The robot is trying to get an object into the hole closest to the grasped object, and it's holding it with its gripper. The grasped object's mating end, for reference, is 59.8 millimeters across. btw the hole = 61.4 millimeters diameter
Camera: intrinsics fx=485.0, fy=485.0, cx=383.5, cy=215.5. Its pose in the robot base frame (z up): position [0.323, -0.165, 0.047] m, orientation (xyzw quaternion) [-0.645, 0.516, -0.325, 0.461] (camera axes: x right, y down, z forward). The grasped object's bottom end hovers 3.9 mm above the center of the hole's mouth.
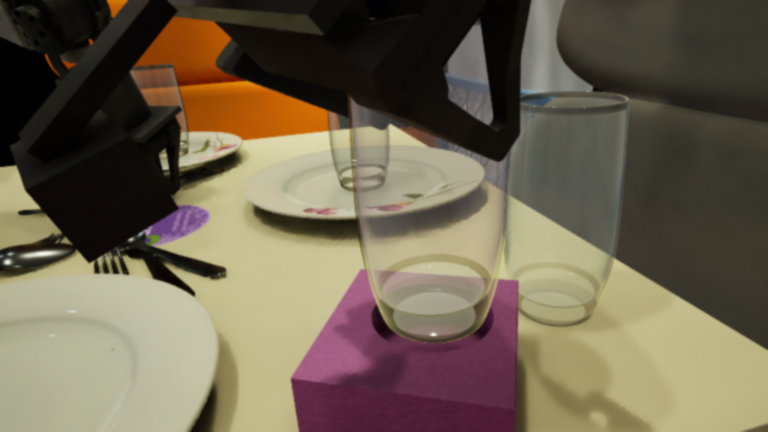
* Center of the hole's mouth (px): (431, 314)
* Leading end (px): (434, 313)
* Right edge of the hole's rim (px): (493, 313)
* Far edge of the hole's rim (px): (431, 283)
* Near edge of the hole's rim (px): (432, 352)
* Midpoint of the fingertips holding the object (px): (442, 131)
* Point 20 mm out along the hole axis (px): (430, 279)
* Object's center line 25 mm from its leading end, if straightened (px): (433, 268)
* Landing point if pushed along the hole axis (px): (434, 320)
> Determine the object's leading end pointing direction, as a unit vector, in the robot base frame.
[0.03, -0.01, -1.00]
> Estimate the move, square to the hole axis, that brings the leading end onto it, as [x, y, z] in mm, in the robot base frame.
[5.6, 2.2, 0.0]
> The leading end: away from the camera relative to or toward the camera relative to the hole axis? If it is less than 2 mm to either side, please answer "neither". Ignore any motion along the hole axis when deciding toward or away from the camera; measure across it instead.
Toward
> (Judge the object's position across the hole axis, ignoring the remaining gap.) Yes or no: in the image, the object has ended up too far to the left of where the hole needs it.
No
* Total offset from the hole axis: 6 mm
